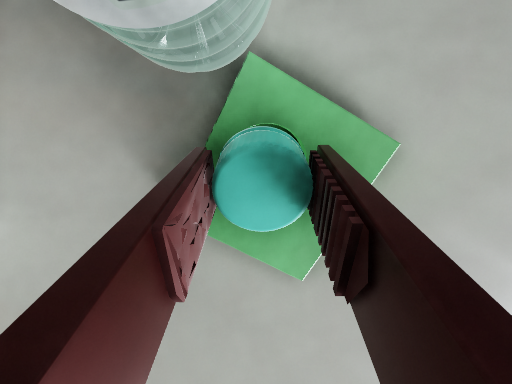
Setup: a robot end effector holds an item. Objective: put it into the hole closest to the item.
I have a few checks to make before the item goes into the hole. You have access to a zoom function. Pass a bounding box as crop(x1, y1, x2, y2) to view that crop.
crop(200, 90, 350, 240)
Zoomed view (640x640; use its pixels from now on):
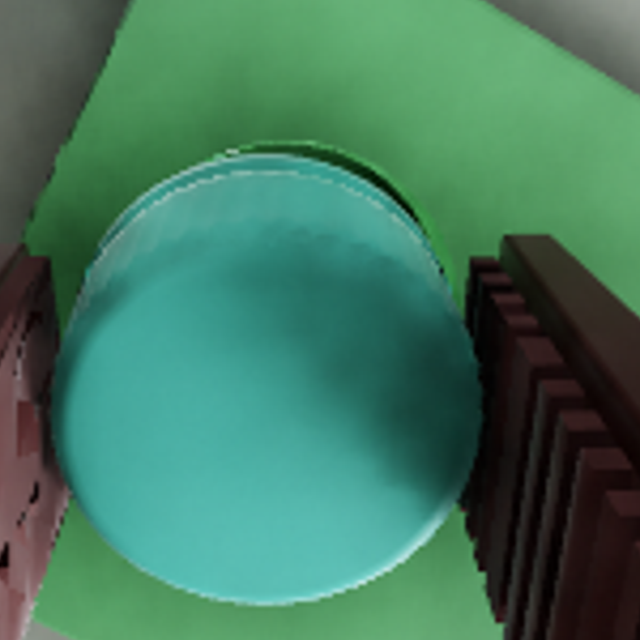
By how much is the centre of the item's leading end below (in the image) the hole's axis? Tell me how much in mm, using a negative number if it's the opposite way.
0.2
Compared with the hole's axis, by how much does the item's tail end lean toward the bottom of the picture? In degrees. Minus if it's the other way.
14
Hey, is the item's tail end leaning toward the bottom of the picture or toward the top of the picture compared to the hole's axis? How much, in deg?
Down, 14°
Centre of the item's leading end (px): (263, 344)
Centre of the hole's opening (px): (285, 322)
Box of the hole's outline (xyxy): [113, 141, 460, 486]
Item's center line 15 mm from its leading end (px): (265, 427)
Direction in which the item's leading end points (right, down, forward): [0.01, -0.50, 0.87]
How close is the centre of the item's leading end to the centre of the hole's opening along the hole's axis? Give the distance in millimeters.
Can't tell exactly from nearly end-on: probably 7 to 18 mm. A look from the side would help.
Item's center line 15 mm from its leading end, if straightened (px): (265, 382)
